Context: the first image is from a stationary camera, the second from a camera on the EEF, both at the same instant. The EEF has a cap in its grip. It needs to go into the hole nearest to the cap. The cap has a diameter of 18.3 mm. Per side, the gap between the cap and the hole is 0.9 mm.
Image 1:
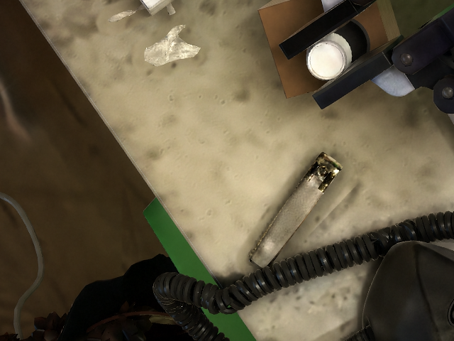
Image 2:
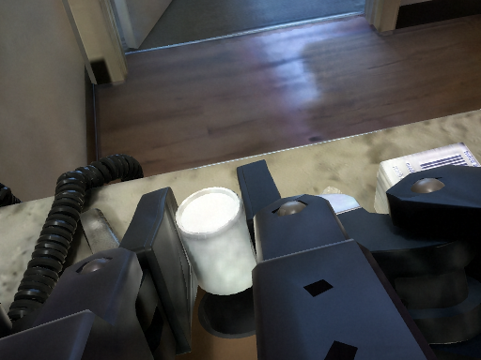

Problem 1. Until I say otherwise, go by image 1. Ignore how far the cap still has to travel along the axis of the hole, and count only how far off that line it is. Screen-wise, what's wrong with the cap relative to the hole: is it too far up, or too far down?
It's too far down on the screen.
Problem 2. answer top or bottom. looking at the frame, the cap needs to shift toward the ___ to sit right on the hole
top
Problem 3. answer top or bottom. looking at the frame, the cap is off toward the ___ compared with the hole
bottom
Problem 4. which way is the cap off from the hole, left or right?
left
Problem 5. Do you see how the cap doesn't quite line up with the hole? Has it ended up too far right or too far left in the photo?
It's ended up too far left.
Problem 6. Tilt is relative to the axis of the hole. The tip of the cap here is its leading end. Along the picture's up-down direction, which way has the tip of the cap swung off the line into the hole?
Downward
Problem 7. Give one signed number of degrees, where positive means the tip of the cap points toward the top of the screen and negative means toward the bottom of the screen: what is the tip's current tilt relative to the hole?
-7
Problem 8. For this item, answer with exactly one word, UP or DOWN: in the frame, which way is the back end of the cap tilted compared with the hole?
UP
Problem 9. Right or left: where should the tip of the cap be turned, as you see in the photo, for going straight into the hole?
right
